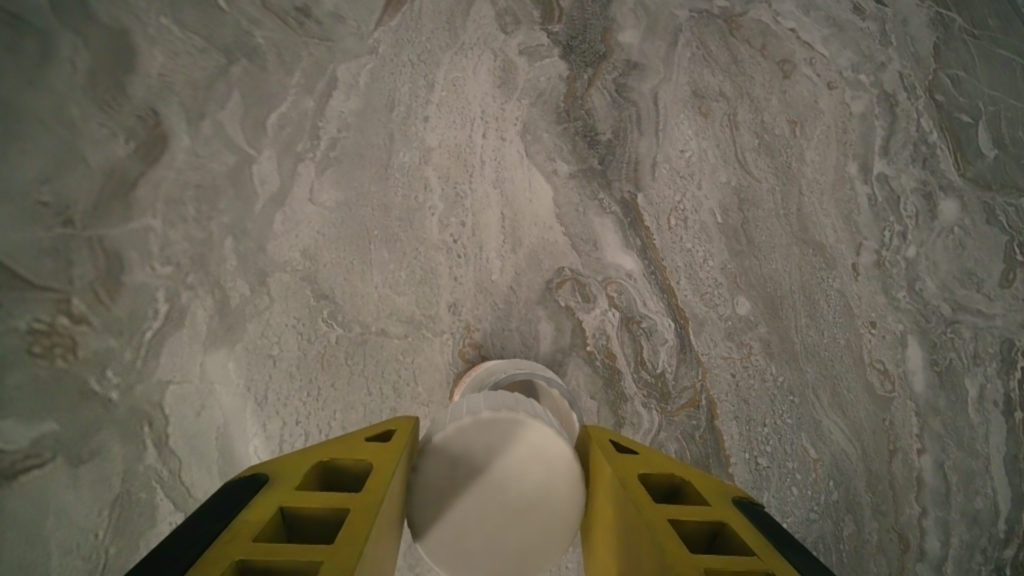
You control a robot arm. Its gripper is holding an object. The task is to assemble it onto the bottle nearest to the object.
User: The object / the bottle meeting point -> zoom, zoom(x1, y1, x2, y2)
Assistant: zoom(340, 236, 680, 576)
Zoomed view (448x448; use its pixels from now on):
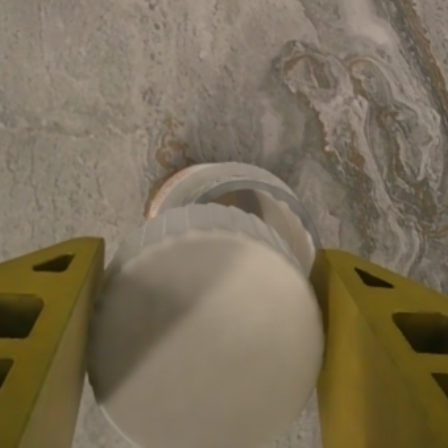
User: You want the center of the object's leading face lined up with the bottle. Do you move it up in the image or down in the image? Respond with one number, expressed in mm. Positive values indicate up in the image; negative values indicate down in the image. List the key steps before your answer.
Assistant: Leading end at (203, 307), bottle at (247, 261)
Gap along the axis ≈ 10.2 mm
Pushed straight on, it lands at (198, 295)
Its miss has a component of 32.1 px down in the image
Scale that way ≈ 4.82 px/mm
Offset = 32.1 / 4.82 = 6.7 mm
=> 6.7
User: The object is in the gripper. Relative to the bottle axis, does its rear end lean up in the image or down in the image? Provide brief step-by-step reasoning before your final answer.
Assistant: Leading end at (203, 307)
10 mm back along its center line: (206, 333)
If it were straight, that would be at (209, 321)
The difference has a component of 11.3 px down in the image
At about 6.0 px/mm, that's 11.3 / 6.0 = 1.9 mm
Its rear end leans asin(1.9 / 10) = 11° that way, so its leading end points up in the image
=> Down
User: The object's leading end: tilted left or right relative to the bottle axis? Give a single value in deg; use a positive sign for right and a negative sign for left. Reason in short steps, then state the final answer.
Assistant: Leading end at (203, 307)
10 mm back along its center line: (206, 333)
If it were straight, that would be at (209, 321)
The difference has a component of 3.1 px left
At about 5.56 px/mm, that's 3.1 / 5.56 = 0.6 mm
Its rear end leans asin(0.6 / 10) = 3° that way, so its leading end points right
=> 3
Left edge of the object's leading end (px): (96, 308)
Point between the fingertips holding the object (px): (209, 263)
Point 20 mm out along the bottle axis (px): (268, 280)
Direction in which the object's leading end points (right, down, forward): [-0.09, -0.01, 1.00]
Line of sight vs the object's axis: 25°
